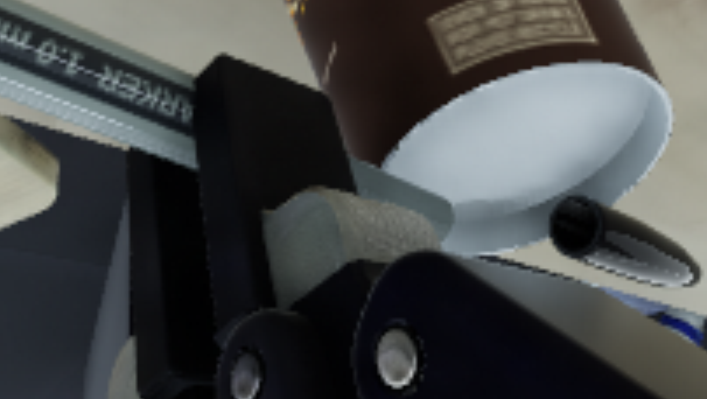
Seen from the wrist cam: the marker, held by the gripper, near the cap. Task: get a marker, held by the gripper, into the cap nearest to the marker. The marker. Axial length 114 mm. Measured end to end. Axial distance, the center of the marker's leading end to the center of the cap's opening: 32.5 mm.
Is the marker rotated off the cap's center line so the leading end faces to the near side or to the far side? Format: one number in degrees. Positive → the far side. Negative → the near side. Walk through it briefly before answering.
If it were straight, the marker would be seen about 44° from end-on
It's seen about 46° from end-on
Its rear end leans 46 - 44 = 2° to the far side, so its leading end points to the near side
=> -2
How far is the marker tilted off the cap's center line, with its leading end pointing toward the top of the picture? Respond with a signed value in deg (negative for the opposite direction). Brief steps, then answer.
Leading end at (435, 220)
50 mm back along its center line: (199, 124)
If it were straight, that would be at (199, 137)
The difference has a component of 12.2 px toward the top of the picture
At about 7.22 px/mm, that's 12.2 / 7.22 = 1.7 mm
Its rear end leans asin(1.7 / 50) = 2° that way, so its leading end points toward the bottom of the picture
=> -2
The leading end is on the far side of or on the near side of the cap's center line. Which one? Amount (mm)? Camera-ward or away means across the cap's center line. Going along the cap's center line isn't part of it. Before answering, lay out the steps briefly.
Leading end at (435, 220), cap at (574, 225)
Gap along the axis ≈ 32.5 mm
Pushed straight in, it lands at (539, 257)
Its miss has a component of 23.4 px to the far side
Scale that way ≈ 4.21 px/mm
Offset = 23.4 / 4.21 = 5.6 mm
=> Far side, 5.6 mm
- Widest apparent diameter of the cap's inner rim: 52 px
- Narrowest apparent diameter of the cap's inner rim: 44 px
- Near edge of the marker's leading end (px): (452, 227)
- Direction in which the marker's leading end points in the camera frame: [0.72, 0.42, 0.55]
